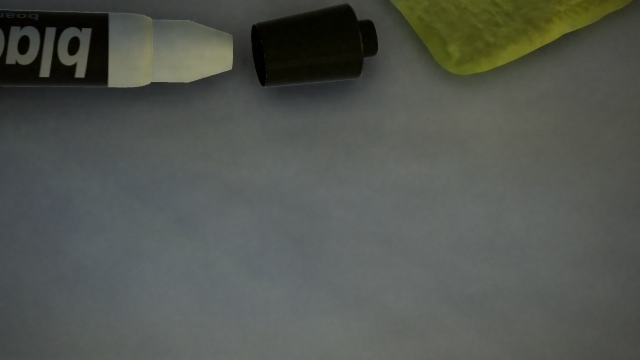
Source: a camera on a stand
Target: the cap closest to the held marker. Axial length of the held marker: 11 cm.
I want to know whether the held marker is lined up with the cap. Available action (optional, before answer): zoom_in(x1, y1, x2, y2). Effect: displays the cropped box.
zoom_in(0, 0, 300, 300)
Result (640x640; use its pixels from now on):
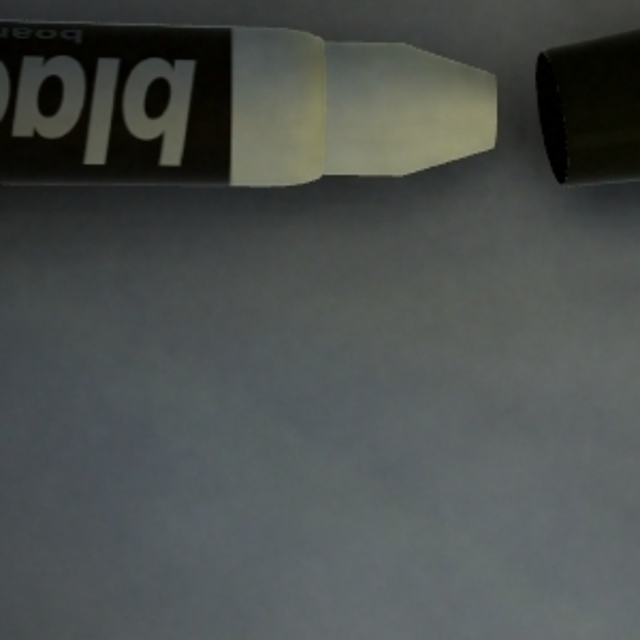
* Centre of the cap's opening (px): [553, 118]
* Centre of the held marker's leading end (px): [494, 111]
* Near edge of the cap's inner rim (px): [566, 116]
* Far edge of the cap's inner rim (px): [542, 120]
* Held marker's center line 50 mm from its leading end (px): [29, 102]
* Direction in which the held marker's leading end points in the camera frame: [0.99, 0.01, 0.14]
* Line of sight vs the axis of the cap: 80 degrees
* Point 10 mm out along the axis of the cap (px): [464, 132]

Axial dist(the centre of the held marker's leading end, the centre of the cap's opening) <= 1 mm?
No
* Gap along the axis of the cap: 7 mm
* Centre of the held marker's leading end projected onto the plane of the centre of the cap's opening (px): [552, 102]

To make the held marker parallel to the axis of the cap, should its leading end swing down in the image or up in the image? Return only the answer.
Up

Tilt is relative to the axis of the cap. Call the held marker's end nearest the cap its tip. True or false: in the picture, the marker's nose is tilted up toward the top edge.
False

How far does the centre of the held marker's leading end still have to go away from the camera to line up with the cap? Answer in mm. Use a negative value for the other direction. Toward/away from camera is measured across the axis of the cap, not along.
1

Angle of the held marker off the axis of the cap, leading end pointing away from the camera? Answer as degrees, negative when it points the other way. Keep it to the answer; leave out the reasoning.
-5

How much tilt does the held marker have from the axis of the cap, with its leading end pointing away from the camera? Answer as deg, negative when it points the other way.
-5
